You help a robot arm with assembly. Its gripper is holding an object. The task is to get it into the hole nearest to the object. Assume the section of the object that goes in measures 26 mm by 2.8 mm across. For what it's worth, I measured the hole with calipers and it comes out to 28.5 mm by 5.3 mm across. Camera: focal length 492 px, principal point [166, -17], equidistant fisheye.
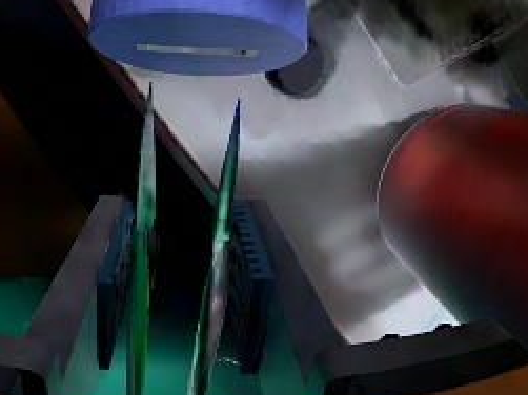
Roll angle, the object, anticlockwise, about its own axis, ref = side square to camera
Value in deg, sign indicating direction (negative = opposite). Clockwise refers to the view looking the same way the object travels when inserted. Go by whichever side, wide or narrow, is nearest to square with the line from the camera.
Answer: -12
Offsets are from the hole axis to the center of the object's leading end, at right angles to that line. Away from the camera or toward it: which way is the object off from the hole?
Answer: toward
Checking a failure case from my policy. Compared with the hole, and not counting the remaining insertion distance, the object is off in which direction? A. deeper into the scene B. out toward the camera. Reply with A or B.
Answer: B
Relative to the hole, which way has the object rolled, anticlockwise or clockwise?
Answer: Clockwise
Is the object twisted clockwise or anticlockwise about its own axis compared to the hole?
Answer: Clockwise
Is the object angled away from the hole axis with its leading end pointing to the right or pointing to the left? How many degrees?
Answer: 1 degree right
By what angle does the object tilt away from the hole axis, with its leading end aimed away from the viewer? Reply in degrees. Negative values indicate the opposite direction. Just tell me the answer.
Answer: -1
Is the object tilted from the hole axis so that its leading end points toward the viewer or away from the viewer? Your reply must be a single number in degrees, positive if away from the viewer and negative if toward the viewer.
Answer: -1
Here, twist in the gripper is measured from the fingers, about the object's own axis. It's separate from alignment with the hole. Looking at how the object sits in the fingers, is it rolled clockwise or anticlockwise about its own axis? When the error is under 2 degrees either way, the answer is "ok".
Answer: Clockwise
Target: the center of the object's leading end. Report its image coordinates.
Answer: [196, 87]
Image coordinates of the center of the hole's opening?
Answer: [196, 50]
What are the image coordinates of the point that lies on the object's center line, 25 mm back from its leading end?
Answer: [188, 180]
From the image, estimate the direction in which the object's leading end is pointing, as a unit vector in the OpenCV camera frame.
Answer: [0.09, -0.91, 0.40]
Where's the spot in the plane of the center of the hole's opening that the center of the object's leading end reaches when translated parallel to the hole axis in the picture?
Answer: [198, 42]
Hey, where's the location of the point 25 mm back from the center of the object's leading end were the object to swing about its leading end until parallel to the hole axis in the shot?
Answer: [190, 180]
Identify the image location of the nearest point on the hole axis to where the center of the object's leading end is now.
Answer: [194, 93]
